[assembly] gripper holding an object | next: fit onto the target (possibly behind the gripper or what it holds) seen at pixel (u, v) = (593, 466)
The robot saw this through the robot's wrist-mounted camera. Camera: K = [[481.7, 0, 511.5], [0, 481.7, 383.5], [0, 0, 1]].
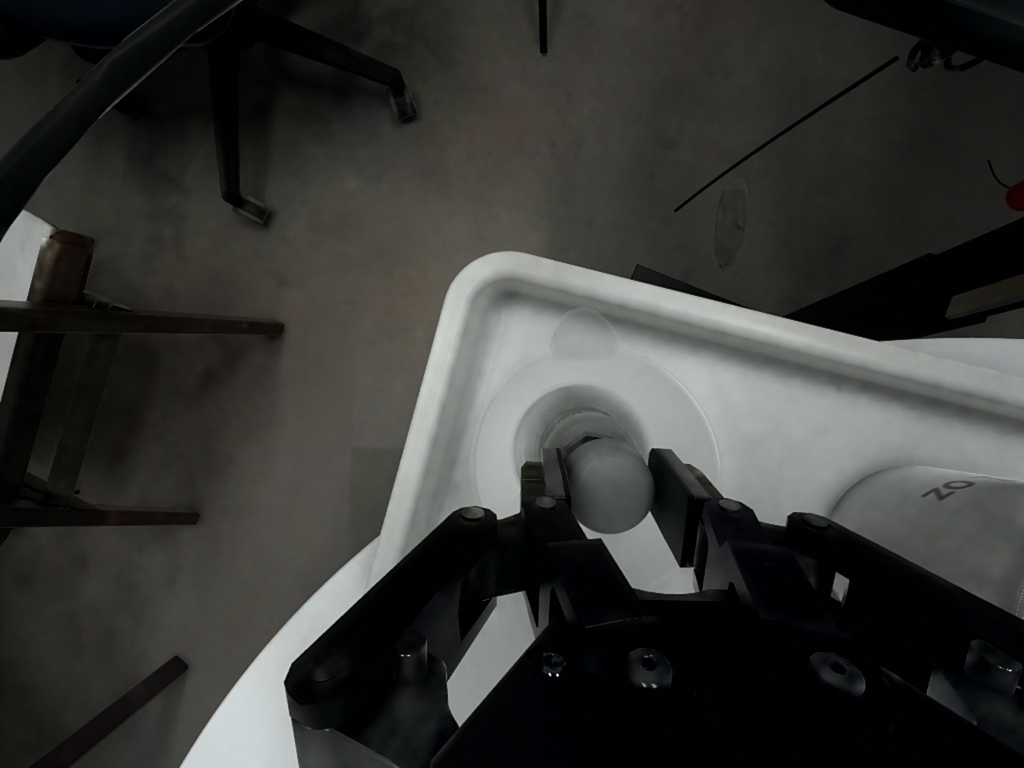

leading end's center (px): [604, 483]
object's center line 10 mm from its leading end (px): [610, 492]
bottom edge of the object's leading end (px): [604, 527]
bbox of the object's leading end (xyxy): [559, 438, 650, 527]
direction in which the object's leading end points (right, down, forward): [0.00, -0.07, 1.00]
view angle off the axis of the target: 7°
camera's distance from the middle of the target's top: 17.5 cm
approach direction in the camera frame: [0.09, 0.06, 0.99]

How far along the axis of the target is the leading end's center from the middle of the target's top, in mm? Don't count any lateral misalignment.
Unclear when looking along the axis: probably 0 to 11 mm. A side view would settle it.
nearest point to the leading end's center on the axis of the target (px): [594, 468]
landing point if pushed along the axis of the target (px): [603, 481]

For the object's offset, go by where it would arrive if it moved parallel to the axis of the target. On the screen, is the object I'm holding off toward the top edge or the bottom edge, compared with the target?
bottom

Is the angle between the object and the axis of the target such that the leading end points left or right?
left

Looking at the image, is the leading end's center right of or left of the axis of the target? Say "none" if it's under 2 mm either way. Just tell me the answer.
right

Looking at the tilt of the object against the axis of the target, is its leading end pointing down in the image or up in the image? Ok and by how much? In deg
up, 8°
